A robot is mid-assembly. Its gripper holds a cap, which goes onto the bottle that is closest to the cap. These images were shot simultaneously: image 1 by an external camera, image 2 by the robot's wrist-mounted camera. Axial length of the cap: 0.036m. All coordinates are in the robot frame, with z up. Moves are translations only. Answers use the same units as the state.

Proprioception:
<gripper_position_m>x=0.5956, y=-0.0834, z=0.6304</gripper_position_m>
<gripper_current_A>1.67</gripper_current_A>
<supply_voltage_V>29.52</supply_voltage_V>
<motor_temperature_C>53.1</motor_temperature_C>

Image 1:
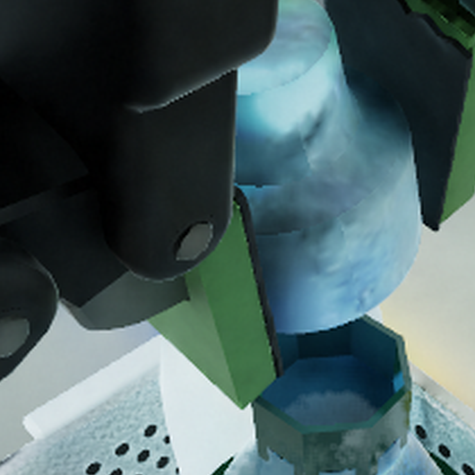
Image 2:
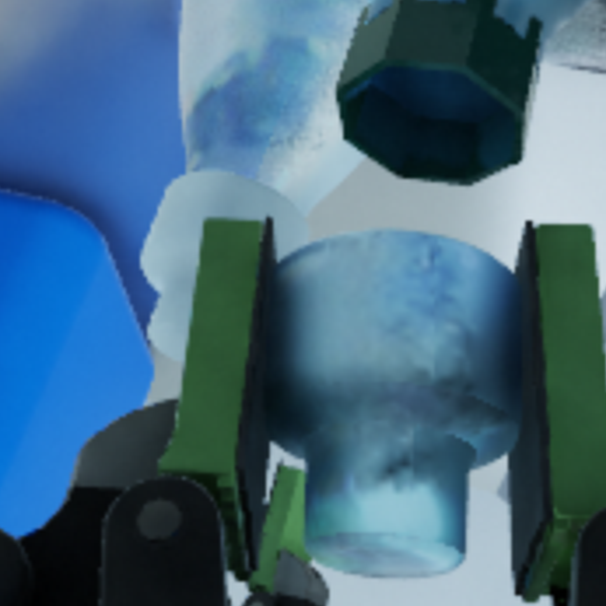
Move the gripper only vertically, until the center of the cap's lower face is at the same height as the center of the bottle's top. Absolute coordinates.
x=0.5956, y=-0.0834, z=0.6043
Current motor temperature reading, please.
53.1 C
